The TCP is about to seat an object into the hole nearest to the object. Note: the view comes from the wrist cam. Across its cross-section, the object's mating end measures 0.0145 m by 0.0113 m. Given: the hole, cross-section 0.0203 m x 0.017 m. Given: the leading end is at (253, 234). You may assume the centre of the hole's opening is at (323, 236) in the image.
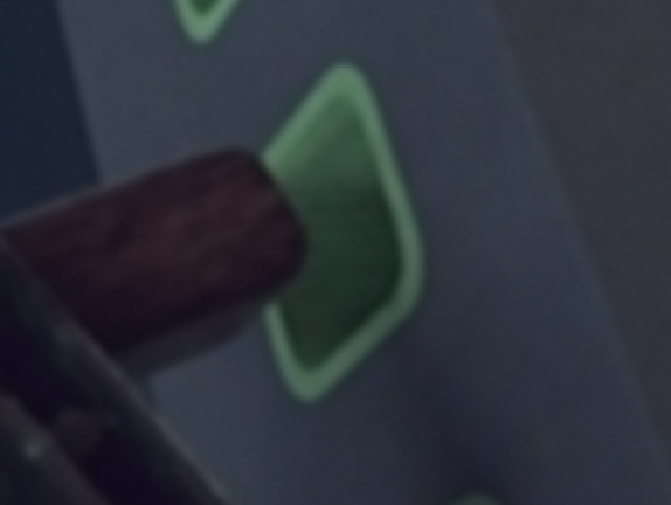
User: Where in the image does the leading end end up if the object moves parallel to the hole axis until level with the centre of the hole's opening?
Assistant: (368, 228)
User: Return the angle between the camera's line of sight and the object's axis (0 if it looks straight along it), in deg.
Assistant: 56
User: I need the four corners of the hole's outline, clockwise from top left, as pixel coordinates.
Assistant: (348, 75), (415, 278), (299, 388), (245, 201)
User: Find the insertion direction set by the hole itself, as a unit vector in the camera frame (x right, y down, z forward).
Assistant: [0.92, -0.01, 0.38]
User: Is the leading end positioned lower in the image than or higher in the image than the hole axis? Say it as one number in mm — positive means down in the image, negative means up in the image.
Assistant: -0.4
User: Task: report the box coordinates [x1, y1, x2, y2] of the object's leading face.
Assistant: [190, 141, 322, 322]
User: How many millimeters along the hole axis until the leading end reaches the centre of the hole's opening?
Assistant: 9.6 mm
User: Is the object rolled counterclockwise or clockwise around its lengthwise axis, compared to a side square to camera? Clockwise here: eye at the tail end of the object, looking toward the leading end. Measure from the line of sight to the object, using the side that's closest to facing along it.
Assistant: counterclockwise
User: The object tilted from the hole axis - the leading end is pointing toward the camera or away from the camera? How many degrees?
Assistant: 8° away
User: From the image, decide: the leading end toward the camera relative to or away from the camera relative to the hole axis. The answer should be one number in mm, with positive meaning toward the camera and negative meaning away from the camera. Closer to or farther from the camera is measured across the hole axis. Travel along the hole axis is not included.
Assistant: +6.8
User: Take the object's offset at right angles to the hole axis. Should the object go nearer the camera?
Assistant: No
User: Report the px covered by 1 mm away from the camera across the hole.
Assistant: 6.4
